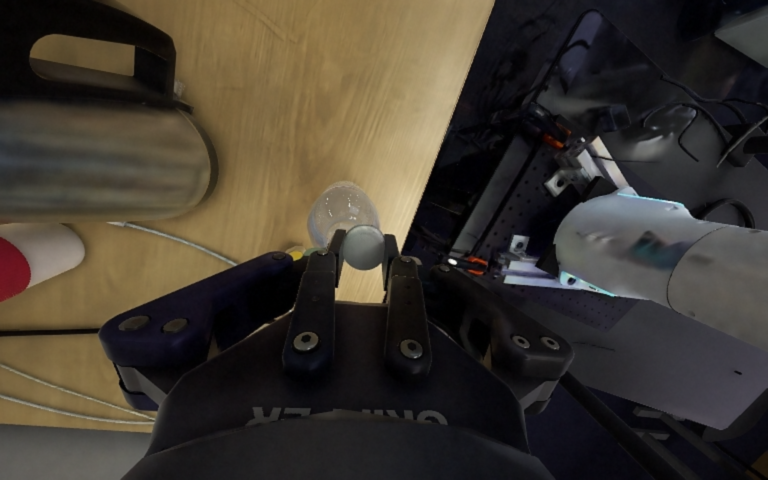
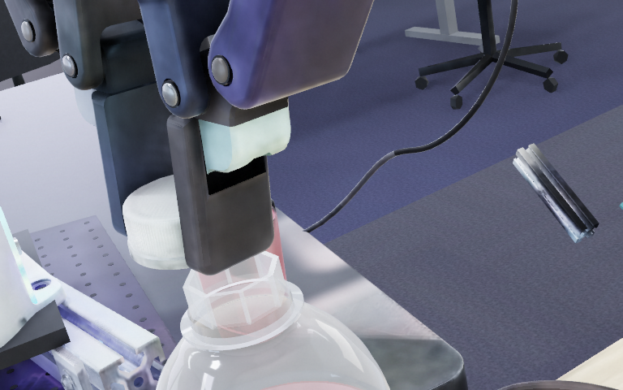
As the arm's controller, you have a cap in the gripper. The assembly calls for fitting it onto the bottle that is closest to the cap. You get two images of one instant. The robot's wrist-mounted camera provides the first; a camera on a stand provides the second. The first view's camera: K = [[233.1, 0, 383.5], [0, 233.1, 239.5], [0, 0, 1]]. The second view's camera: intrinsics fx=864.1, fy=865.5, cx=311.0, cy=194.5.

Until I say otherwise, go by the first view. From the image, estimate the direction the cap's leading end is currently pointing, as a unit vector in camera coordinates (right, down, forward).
[-0.07, -0.31, 0.95]

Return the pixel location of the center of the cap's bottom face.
(364, 244)

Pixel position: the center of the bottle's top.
(344, 242)

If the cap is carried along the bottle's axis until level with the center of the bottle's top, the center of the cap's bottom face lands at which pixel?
(363, 241)

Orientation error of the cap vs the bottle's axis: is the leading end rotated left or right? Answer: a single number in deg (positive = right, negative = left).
5

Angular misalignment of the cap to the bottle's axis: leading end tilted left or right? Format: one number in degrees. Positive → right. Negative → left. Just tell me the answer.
5

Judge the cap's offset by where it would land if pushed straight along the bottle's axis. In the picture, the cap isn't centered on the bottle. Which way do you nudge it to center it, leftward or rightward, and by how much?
Leftward, 13.2 mm

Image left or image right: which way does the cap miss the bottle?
Image right

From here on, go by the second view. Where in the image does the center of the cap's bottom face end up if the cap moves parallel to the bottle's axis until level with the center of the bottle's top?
(195, 262)

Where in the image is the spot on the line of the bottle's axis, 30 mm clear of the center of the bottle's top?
(199, 155)

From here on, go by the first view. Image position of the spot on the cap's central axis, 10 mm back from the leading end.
(364, 249)

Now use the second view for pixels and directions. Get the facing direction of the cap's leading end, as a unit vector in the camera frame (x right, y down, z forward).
[0.13, 0.89, 0.43]

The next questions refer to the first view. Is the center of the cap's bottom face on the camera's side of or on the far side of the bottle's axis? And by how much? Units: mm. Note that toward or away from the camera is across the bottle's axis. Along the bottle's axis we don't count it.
1.5 mm to the far side

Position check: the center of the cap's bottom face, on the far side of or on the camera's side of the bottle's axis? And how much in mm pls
1.5 mm to the far side

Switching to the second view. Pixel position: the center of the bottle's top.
(231, 271)

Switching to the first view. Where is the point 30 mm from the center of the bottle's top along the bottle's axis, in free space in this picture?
(344, 257)

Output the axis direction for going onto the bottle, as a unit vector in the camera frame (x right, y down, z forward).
[-0.16, -0.29, 0.94]

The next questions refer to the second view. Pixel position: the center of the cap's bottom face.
(188, 239)

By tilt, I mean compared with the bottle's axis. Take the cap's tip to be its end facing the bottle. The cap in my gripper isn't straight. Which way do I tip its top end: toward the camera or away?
Away from the camera.

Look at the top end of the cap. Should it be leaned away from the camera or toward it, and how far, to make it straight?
Away from the camera, 4 degrees
